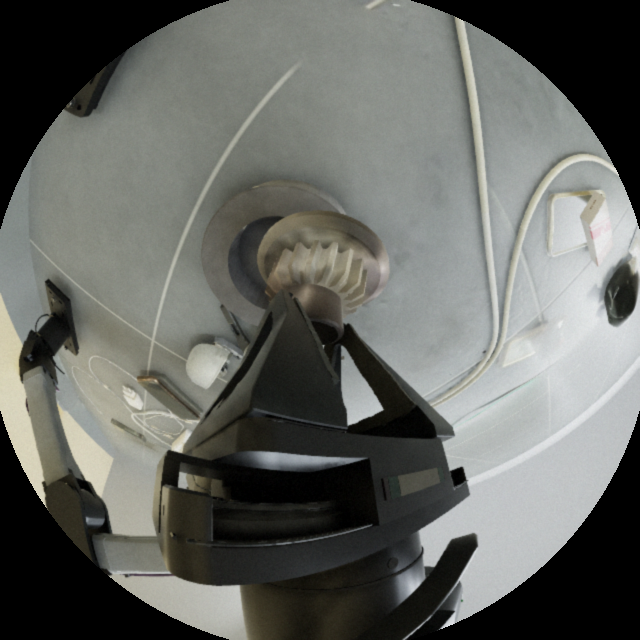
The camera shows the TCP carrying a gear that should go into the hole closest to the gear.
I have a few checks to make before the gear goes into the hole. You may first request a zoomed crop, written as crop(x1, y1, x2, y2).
crop(180, 80, 490, 390)
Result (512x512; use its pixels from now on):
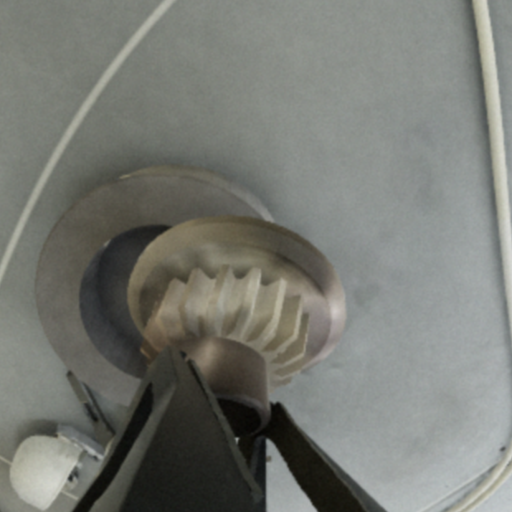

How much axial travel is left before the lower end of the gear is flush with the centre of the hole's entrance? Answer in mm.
33.5 mm

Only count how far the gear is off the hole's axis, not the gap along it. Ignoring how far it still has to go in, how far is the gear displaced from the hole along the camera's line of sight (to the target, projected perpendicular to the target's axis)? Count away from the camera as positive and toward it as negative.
-27.4 mm

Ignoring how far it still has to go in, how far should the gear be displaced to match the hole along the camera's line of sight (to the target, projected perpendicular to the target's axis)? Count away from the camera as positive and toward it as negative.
+27.4 mm

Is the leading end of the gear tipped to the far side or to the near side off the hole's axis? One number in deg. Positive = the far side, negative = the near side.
-21

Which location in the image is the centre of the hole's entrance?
(159, 312)

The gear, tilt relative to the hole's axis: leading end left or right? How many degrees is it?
1° right

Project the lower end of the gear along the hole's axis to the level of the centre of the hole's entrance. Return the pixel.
(236, 275)

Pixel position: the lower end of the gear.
(235, 307)

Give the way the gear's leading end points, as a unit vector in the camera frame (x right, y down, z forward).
[0.14, -0.85, 0.50]

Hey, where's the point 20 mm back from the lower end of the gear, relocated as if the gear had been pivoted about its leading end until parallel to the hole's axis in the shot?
(235, 335)
